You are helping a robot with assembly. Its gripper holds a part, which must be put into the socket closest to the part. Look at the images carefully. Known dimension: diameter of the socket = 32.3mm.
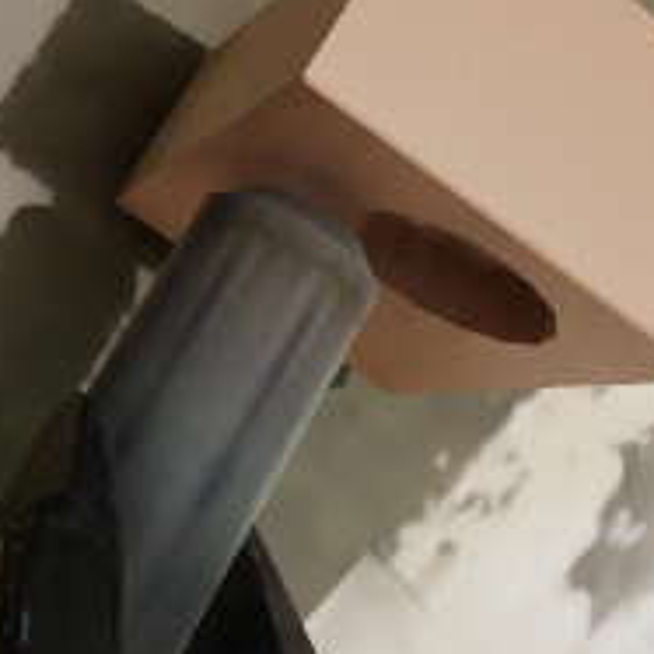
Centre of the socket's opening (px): (445, 279)
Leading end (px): (304, 224)
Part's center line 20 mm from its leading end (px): (232, 344)
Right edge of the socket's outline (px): (553, 340)
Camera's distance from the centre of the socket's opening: 18.2 cm
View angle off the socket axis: 70°
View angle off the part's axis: 71°
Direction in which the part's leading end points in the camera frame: [0.52, -0.81, 0.26]

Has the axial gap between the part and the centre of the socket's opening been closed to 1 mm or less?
No
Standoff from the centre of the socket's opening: 3 mm
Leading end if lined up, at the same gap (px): (437, 295)
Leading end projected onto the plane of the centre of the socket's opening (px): (314, 209)
